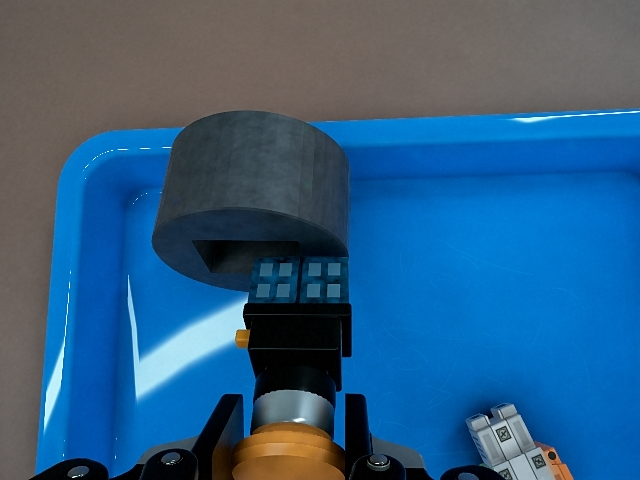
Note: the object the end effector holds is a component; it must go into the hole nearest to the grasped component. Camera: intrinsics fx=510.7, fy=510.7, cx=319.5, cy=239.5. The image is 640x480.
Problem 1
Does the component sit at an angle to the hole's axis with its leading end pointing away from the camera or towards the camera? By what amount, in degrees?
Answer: 16.6° away

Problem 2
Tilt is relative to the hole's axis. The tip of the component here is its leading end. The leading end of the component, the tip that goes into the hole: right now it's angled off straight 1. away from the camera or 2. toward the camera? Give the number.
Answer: 1

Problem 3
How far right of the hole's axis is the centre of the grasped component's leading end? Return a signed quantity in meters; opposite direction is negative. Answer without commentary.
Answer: 0.0208

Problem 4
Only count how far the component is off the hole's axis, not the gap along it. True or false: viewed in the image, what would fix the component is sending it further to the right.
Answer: False

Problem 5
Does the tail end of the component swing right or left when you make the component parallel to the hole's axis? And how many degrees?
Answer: 1.6° right

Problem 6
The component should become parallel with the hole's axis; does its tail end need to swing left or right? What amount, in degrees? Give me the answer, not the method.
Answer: 1.6° right

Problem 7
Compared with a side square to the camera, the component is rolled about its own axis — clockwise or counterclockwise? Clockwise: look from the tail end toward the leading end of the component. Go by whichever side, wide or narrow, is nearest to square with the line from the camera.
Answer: Counterclockwise

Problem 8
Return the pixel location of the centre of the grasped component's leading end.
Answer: (304, 269)

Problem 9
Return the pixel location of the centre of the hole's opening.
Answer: (251, 258)

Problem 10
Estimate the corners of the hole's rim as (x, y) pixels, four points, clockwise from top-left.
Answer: (190, 239), (298, 241), (305, 274), (211, 273)

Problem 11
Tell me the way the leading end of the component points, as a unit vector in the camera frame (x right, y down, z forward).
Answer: [0.04, -0.72, 0.69]

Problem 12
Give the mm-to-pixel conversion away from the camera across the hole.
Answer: 1.1

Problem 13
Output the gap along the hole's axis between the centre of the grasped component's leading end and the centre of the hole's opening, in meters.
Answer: 0.0031

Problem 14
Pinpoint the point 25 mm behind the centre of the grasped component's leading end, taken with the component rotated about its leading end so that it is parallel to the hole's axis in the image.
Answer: (300, 331)

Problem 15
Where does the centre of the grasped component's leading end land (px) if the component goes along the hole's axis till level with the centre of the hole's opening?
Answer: (304, 261)

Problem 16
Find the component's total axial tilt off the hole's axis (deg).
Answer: 16.6
